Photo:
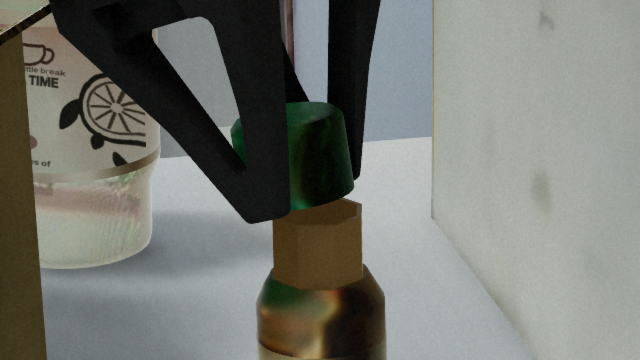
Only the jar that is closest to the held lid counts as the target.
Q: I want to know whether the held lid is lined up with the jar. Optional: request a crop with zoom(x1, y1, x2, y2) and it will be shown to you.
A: zoom(180, 70, 420, 310)
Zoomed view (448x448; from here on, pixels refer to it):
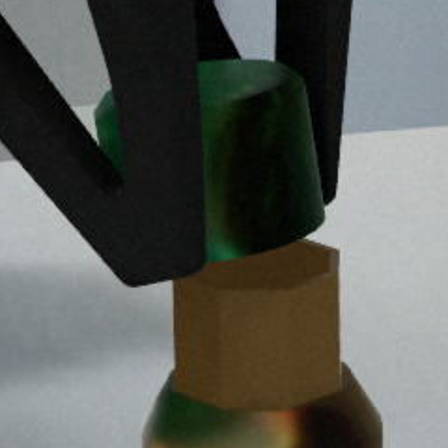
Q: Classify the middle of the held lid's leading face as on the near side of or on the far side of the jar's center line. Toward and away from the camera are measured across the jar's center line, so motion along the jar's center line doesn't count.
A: near side
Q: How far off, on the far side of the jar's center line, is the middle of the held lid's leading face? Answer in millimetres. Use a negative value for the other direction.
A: -3
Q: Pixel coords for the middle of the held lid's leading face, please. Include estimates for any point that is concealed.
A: [220, 230]
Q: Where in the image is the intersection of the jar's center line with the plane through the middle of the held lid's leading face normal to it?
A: [254, 223]
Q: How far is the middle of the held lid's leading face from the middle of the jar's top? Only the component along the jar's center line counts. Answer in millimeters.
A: 6 mm
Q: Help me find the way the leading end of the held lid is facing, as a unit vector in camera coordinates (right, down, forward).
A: [0.14, 0.95, 0.27]
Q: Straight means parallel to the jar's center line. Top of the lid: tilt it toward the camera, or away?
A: Toward
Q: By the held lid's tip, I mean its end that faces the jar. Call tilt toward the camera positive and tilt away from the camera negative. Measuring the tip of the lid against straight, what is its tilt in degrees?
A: +3°
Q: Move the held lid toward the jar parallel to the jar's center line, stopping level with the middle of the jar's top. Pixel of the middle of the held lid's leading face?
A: [222, 268]
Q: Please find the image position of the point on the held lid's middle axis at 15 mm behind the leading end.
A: [206, 134]
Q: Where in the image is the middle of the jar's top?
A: [255, 260]
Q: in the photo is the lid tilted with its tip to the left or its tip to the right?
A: right
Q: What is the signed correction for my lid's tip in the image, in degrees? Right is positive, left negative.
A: -6°
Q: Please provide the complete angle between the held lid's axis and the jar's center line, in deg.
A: 7°
